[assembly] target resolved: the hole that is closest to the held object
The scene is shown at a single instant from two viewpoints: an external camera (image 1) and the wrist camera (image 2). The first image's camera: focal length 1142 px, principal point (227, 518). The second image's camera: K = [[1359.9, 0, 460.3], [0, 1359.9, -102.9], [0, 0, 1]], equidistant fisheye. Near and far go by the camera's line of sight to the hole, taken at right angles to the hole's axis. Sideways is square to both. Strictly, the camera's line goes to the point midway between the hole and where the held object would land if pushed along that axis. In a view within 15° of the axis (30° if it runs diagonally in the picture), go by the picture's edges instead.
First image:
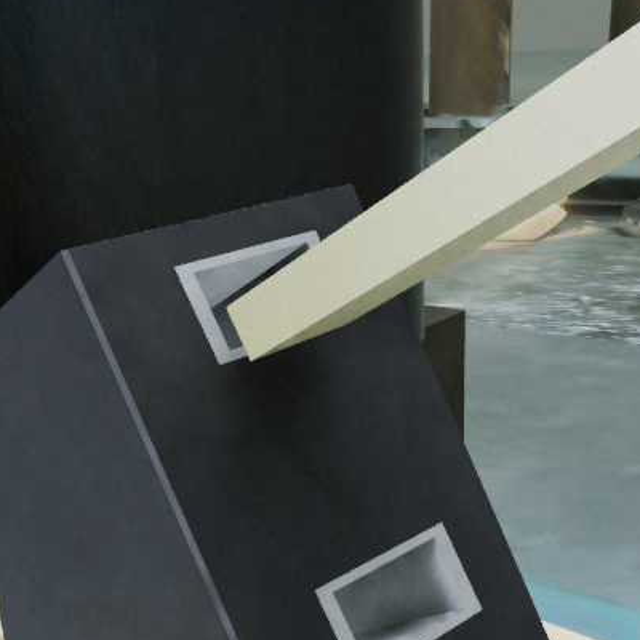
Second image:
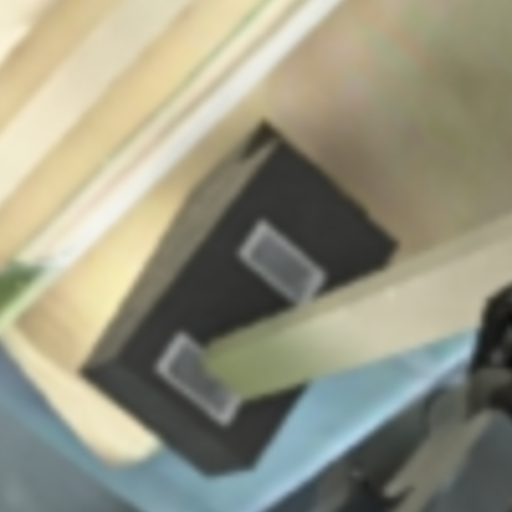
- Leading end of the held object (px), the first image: (285, 317)
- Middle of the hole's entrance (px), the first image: (269, 294)
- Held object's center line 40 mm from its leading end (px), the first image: (587, 127)
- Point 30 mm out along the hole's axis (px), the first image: (464, 165)
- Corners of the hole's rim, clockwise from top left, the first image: (193, 272), (308, 241), (340, 314), (227, 351)
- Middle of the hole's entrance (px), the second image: (202, 378)
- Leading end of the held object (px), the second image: (226, 372)
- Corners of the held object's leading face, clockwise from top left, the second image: (208, 343), (256, 380), (243, 400), (195, 363)
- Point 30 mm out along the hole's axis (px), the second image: (253, 361)
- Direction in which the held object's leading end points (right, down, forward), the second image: [-0.53, 0.43, 0.73]
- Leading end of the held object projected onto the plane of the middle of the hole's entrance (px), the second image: (219, 374)
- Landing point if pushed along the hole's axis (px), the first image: (265, 330)

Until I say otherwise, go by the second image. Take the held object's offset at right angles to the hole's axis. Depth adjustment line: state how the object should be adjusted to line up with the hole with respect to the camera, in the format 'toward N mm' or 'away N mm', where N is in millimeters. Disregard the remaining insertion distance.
toward 5 mm

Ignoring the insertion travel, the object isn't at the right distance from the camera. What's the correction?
Bring it closer to the camera.

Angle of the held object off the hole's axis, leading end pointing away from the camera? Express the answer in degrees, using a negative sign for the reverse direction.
0

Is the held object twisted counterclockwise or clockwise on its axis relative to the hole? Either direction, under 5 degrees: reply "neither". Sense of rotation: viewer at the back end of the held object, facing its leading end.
neither

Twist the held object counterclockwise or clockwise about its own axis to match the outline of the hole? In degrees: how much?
Clockwise, 1 degree
